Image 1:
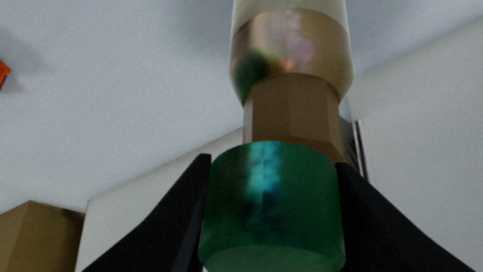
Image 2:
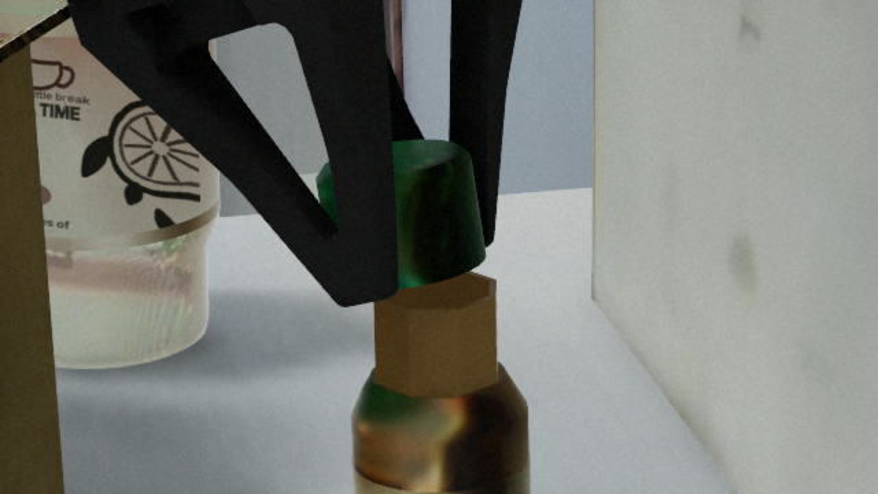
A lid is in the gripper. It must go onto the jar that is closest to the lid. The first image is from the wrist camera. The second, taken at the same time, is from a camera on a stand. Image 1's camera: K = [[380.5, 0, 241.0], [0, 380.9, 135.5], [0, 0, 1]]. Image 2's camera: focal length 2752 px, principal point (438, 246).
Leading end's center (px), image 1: (272, 178)
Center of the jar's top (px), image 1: (292, 161)
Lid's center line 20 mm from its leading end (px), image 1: (272, 257)
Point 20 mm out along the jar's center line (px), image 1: (295, 237)
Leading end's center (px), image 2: (409, 265)
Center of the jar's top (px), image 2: (435, 287)
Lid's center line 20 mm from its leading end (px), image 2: (395, 171)
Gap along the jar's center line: 6.1 mm
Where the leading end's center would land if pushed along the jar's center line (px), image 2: (410, 293)
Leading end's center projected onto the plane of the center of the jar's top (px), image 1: (272, 156)
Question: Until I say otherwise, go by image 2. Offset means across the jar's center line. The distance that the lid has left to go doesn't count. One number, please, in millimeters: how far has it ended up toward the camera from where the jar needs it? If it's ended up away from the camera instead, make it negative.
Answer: +3.2 mm
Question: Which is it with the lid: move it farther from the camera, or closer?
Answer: Move it farther from the camera, 3.2 mm.
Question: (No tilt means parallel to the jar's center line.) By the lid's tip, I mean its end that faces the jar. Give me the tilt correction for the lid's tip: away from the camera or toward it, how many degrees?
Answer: Away from the camera, 3°
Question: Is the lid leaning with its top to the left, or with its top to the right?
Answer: Top to the left
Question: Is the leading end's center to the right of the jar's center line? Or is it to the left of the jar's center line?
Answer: Left
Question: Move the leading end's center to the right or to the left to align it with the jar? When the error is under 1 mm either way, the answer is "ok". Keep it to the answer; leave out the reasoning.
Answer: Right
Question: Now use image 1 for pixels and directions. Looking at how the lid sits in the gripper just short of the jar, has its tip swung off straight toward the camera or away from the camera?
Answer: Its tip has swung 7° away from the camera.
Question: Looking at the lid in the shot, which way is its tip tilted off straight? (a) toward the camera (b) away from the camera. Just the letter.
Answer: b
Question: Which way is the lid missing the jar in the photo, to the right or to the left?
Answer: It's missing it to the left.
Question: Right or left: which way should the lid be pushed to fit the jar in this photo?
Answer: It should be pushed to the right.
